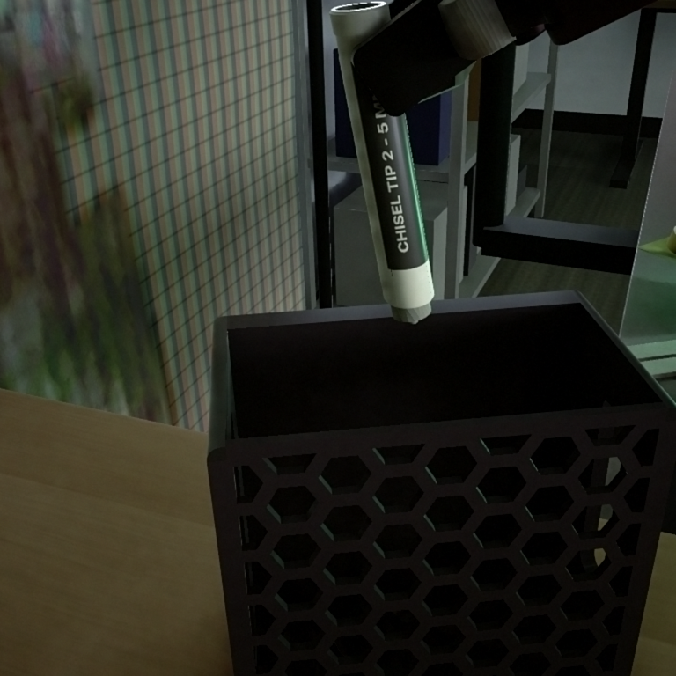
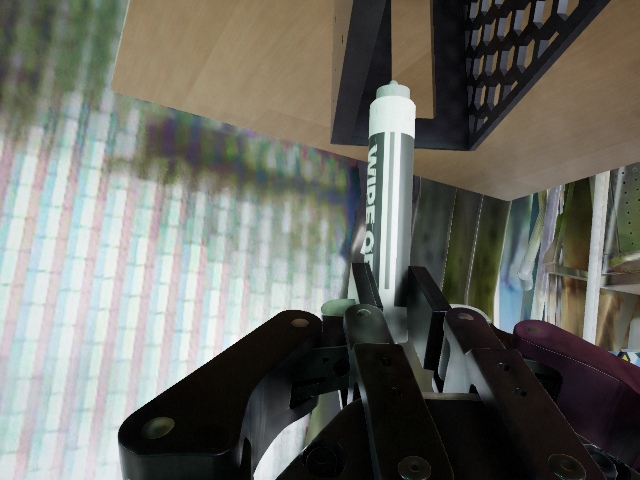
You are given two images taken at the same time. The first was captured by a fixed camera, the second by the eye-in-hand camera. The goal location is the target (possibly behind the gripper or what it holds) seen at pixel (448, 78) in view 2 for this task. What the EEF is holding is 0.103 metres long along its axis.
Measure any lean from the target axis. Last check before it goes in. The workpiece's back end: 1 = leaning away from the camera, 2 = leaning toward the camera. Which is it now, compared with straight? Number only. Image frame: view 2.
1
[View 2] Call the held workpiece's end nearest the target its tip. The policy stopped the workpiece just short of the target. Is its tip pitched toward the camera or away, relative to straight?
Its tip is pitched toward the camera.
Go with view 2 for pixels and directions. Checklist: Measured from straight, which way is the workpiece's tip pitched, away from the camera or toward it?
The tip is pitched 9° toward the camera.
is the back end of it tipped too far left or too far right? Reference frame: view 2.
left
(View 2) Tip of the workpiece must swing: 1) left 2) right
1
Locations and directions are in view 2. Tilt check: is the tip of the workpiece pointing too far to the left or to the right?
right
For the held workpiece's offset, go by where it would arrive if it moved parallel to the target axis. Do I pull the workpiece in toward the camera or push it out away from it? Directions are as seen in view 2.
Push it out away from the camera, 6.4 mm.
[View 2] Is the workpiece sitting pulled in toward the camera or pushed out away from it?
Pulled in toward the camera, 6.4 mm.
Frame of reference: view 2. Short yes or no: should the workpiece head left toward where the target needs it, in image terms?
No
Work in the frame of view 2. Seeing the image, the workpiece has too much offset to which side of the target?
The left
